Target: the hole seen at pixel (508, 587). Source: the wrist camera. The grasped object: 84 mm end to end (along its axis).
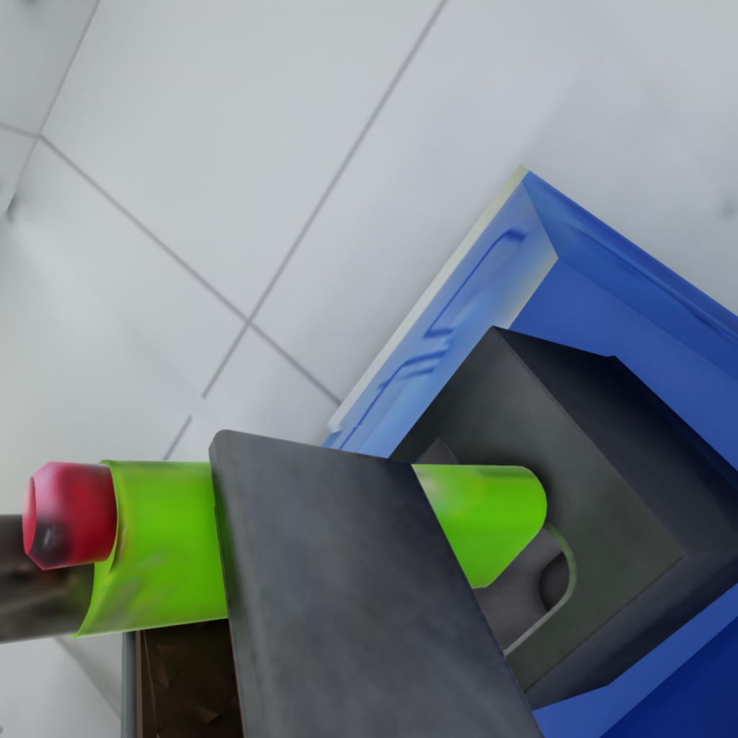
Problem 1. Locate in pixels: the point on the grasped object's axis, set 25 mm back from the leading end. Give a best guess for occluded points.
(393, 530)
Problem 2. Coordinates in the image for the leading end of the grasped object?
(500, 524)
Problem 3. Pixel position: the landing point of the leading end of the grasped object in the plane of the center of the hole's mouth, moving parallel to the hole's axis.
(506, 524)
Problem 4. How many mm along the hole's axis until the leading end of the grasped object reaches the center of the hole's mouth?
1.7 mm
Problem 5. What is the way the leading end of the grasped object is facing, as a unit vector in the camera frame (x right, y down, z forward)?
[0.79, 0.11, 0.61]
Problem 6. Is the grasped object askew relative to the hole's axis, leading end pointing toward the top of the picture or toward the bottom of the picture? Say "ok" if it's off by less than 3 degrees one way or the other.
ok
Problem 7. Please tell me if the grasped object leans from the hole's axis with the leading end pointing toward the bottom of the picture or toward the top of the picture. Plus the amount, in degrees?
0.5 degrees up
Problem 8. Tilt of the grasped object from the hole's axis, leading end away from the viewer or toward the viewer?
toward
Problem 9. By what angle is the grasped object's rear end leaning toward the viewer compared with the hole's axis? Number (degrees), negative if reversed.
-3.8
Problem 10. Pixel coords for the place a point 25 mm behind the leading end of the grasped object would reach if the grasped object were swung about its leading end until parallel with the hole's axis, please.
(400, 528)
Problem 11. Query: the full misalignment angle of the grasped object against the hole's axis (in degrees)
3.8
